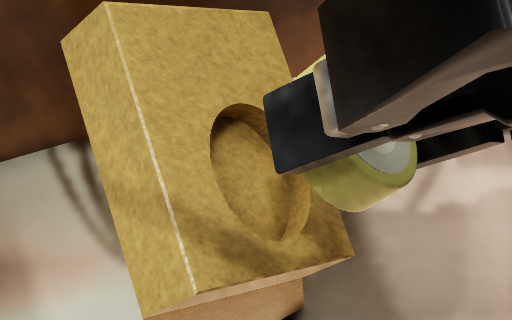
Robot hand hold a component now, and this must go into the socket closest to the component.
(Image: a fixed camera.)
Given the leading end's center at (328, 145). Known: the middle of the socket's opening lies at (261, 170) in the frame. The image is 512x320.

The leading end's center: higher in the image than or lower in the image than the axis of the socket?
lower
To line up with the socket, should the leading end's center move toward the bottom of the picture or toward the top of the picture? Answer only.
up
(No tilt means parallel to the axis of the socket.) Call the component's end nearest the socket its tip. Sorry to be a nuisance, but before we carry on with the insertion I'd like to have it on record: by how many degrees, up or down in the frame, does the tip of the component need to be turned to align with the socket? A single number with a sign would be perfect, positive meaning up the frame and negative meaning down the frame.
+5°
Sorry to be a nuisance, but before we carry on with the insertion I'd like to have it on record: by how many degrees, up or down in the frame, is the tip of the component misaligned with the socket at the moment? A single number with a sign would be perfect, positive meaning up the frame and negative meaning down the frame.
-5°
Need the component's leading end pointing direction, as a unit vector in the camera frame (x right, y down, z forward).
[-0.61, 0.45, 0.65]
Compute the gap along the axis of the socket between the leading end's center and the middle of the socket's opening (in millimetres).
26.7 mm
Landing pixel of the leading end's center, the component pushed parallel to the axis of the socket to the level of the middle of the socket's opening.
(266, 179)
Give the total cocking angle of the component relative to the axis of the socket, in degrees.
5°
